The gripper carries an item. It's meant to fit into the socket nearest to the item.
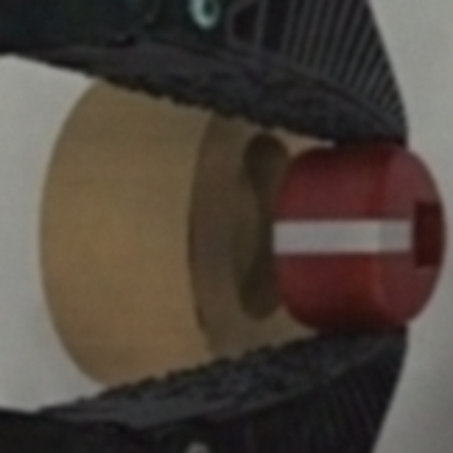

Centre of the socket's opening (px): (270, 226)
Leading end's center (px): (315, 237)
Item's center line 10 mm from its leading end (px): (369, 236)
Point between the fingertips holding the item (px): (379, 237)
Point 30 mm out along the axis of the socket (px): (420, 226)
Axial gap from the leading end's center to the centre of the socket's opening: 18.2 mm
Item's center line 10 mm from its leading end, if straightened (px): (372, 237)
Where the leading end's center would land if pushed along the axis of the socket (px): (211, 237)
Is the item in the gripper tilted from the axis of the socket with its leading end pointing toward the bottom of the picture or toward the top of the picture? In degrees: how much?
Down, 1 deg
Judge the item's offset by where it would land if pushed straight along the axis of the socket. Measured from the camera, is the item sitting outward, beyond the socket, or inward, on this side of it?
Inward
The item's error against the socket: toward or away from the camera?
Toward
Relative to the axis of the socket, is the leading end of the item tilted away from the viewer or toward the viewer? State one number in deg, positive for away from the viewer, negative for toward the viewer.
6
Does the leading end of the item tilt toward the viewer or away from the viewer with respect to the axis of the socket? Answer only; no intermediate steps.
Away
